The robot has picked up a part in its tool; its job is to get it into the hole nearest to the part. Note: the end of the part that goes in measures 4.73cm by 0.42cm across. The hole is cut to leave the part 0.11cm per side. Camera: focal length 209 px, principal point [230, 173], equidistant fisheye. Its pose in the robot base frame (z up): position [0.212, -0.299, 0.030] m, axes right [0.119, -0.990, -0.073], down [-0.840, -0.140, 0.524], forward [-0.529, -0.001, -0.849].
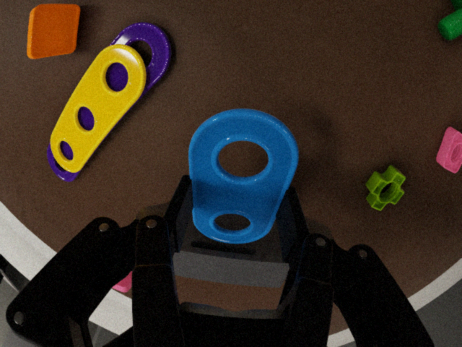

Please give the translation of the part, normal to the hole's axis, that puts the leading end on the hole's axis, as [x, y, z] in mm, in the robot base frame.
[0.0, 3.5, 3.4]
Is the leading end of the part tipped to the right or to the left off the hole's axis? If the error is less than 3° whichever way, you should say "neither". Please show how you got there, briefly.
Leading end at [229, 241]
50 mm back along its center line: [236, 199]
If it were straight, that would be at [238, 188]
The difference has a component of 0.7 px to the left
At about 1.73 px/mm, that's 0.7 / 1.73 = 0.4 mm
Its back end leans asin(0.4 / 50) = 0° that way
Answer: neither
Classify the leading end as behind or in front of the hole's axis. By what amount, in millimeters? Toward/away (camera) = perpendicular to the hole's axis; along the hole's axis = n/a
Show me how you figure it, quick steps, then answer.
Leading end at [229, 241], hole at [223, 248]
Gap along the axis ≈ 4.8 mm
Pushed straight in, it lands at [228, 245]
Its miss has a component of 3.6 px away from the viewer
Scale that way ≈ 1.02 px/mm
Offset = 3.6 / 1.02 = 3.5 mm
Answer: behind, 3.5 mm
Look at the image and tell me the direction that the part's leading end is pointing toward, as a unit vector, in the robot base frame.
[-0.98, -0.02, -0.19]
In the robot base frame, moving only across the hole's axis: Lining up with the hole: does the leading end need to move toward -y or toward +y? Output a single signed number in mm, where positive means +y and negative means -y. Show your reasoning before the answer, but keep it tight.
Move to the right ≈ -3.4 mm, along [0.00, -1.00, 0.04]
Move away from the viewer ≈ -3.5 mm, along [0.00, -0.04, -1.00]
y: -3.4 × -1.0 + -3.5 × -0.04 = 3.5 mm
Answer: +3.5
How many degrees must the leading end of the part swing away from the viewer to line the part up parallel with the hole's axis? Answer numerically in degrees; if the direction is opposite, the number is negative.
-11
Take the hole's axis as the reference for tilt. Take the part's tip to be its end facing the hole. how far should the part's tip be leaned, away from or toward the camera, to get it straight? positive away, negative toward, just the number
-11°
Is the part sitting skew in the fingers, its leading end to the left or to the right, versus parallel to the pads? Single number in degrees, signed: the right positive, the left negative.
0
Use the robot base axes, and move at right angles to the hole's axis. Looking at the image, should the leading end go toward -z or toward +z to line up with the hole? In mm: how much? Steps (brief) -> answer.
Move to the right ≈ -3.4 mm, along [0.00, -1.00, 0.04]
Move away from the viewer ≈ -3.5 mm, along [0.00, -0.04, -1.00]
z: -3.4 × 0.04 + -3.5 × -1.0 = 3.4 mm
Answer: +z, 3.4 mm
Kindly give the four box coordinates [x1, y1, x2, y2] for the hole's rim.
[190, 240, 256, 255]
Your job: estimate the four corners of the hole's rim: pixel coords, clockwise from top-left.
[192, 240], [255, 248], [256, 255], [190, 246]
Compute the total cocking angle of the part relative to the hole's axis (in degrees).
11°
